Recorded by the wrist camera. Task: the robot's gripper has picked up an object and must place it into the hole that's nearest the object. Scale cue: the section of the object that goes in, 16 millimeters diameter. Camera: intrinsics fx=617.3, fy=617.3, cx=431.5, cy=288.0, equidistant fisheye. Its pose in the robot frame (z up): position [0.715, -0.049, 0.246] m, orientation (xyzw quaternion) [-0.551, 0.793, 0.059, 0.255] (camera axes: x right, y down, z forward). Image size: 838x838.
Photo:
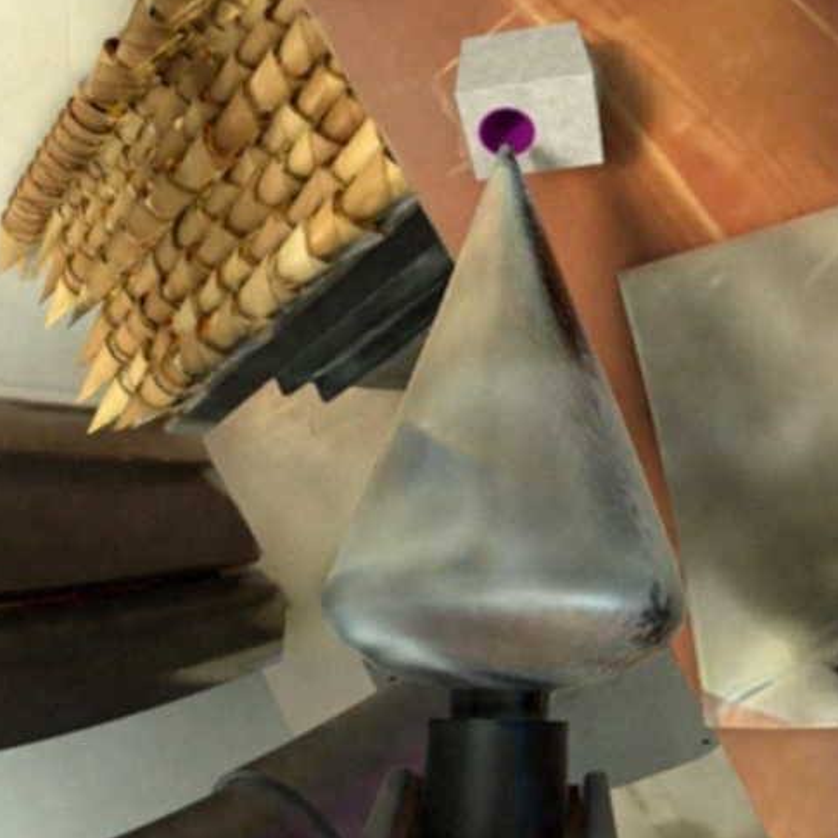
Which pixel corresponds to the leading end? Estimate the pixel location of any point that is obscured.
(505,145)
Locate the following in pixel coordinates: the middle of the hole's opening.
(506,132)
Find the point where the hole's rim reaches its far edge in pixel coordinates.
(507,154)
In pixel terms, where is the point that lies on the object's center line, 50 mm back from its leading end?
(508,258)
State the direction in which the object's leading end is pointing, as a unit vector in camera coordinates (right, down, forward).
[0.07, -0.76, 0.65]
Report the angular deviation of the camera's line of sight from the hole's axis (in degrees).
29 degrees
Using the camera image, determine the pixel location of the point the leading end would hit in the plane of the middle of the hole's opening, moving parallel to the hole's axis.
(505,126)
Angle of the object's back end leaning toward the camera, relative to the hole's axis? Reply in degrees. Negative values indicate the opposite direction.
-5
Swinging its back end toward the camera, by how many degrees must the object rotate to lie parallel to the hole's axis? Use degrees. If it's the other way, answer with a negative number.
5
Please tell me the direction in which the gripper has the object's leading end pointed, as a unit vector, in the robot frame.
[0.88, -0.11, -0.46]
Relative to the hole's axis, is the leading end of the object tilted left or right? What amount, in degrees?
0 degrees
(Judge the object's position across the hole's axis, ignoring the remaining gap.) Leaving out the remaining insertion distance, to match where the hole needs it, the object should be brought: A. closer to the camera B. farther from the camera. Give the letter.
B
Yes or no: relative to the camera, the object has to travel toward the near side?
No
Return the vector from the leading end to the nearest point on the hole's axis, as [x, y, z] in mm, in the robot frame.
[-1.2, 0.9, -2.1]
